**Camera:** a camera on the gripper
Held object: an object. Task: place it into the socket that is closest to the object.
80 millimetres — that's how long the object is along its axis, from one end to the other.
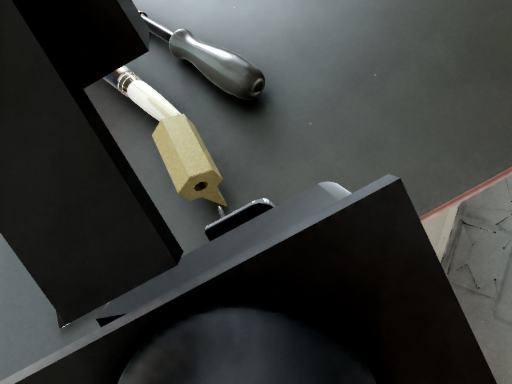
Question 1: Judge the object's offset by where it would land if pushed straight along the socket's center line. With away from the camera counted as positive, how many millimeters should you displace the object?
7.8 mm
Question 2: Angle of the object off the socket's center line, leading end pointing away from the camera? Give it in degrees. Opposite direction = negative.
5
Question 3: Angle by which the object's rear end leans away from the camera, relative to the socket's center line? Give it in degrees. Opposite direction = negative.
-5
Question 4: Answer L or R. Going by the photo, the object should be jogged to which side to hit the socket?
L
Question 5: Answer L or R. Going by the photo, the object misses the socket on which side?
R
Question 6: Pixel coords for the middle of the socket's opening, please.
(201, 186)
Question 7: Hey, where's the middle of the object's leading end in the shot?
(218, 206)
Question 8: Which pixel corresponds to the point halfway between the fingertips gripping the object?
(243, 255)
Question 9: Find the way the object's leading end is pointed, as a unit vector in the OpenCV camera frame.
[-0.40, -0.74, 0.54]
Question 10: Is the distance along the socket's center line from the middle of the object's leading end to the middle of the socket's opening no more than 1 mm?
No
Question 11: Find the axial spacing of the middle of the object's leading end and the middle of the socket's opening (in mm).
20.1 mm
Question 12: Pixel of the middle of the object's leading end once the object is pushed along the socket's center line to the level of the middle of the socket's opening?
(203, 176)
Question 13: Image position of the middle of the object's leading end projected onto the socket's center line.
(215, 215)
